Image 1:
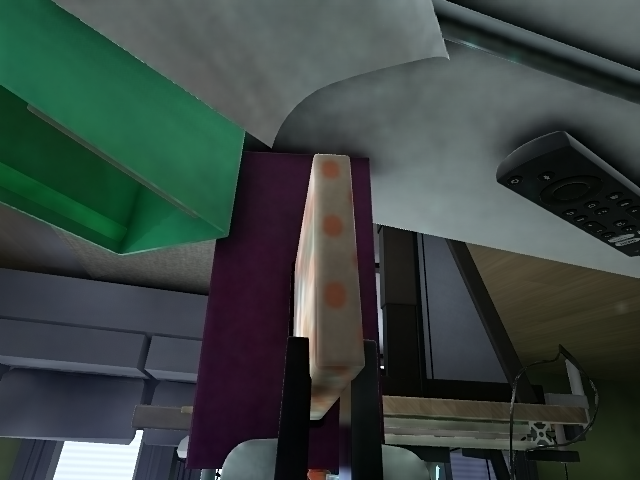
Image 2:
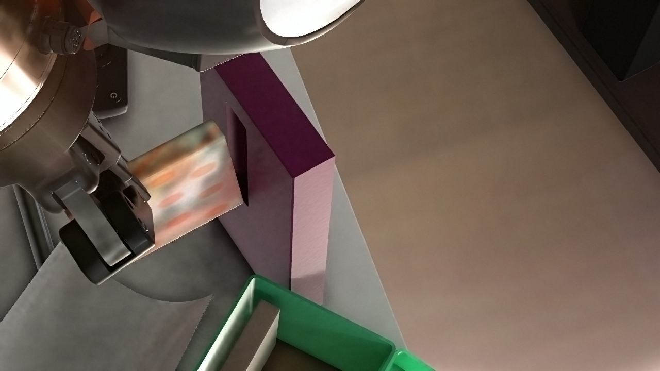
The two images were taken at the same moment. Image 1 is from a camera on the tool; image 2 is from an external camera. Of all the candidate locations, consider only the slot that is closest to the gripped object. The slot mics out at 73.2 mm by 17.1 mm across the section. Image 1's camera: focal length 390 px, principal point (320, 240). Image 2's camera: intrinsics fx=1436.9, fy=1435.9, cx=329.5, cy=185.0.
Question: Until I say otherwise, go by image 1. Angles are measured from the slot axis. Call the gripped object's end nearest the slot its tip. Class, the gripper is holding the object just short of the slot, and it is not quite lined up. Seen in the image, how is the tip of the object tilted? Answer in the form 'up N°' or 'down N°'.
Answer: down 7°
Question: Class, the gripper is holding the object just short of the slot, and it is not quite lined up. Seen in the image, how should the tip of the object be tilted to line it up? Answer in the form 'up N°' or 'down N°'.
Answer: up 7°
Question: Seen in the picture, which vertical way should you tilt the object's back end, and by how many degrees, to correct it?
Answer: Down, 7°
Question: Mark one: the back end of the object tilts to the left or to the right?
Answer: right
